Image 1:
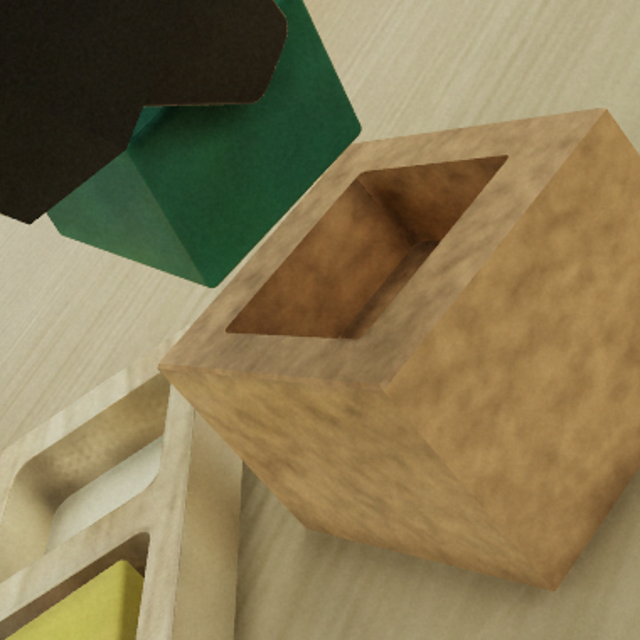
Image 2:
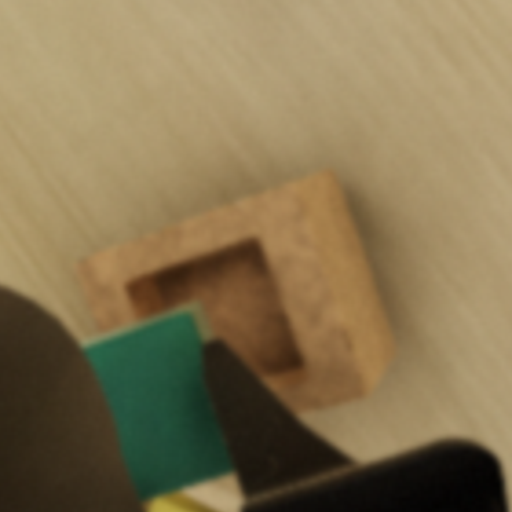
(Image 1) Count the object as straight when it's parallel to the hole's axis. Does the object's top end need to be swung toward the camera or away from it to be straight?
The top end needs to be swung away from the camera.
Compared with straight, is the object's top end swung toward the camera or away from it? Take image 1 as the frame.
The top end is swung toward the camera.
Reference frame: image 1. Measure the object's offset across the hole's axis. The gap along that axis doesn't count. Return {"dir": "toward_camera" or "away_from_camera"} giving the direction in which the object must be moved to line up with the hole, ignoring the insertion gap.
{"dir": "toward_camera"}
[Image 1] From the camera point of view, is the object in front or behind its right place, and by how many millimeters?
Behind, 6.2 mm
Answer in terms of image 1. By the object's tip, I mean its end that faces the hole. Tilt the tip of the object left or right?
Right
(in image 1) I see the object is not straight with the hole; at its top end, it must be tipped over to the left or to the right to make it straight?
It must be tipped to the left.
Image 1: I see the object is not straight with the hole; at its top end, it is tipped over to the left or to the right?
It is tipped to the right.
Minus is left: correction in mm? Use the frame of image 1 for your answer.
10.5 mm
